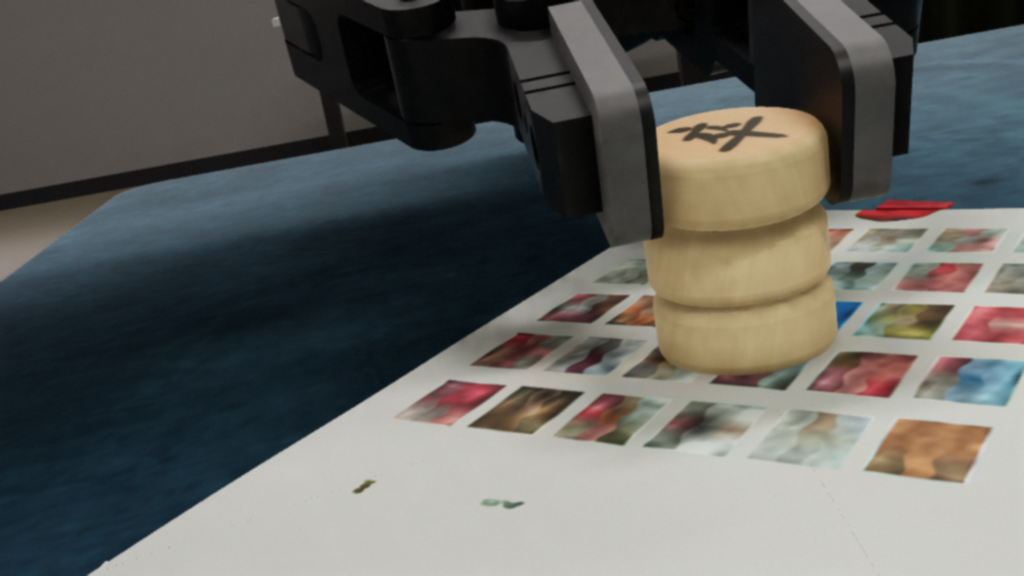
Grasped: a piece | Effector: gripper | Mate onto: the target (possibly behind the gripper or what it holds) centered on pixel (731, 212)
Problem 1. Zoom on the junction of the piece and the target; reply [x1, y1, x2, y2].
[590, 0, 950, 360]
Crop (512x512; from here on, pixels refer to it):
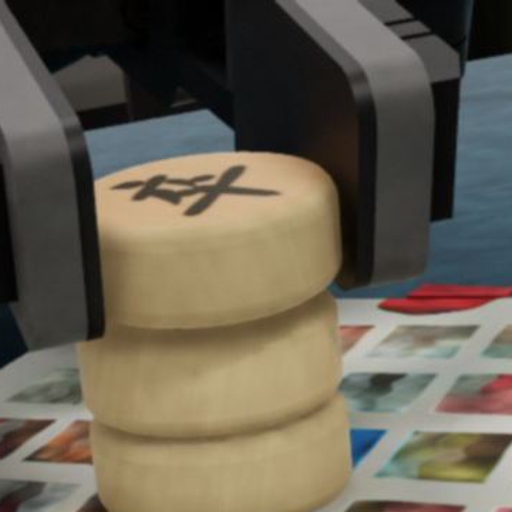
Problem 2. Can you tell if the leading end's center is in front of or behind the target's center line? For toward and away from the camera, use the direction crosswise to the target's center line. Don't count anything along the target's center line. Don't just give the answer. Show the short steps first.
Leading end at (204, 284), target at (201, 302)
Gap along the axis ≈ 2.7 mm
Pushed straight on, it lands at (207, 311)
Its miss has a component of 10.2 px toward the viewer
Scale that way ≈ 2.65 px/mm
Offset = 10.2 / 2.65 = 3.8 mm
=> in front
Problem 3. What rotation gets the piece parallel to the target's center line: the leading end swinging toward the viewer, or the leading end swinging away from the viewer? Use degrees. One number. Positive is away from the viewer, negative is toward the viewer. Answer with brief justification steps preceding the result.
If it were straight, the piece would be seen about 76° from end-on
It's seen about 70° from end-on
Its rear end leans 76 - 70 = 6° toward the viewer, so its leading end points away from the viewer
=> -6
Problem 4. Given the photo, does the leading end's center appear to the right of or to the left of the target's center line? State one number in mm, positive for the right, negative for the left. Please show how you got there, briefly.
Leading end at (204, 284), target at (201, 302)
Gap along the axis ≈ 2.7 mm
Pushed straight on, it lands at (207, 311)
Its miss has a component of 5.2 px to the right
Scale that way ≈ 10.5 px/mm
Offset = 5.2 / 10.5 = 0.5 mm
=> 0.5
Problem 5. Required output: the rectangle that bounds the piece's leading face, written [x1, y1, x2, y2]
[72, 240, 342, 334]
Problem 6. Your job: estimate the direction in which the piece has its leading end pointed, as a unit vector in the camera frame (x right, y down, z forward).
[0.17, 0.91, 0.38]
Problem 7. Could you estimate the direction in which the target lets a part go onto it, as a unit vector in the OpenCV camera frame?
[0.17, 0.94, 0.29]
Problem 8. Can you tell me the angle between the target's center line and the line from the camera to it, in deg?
75
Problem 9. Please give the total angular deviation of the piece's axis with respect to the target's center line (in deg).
6
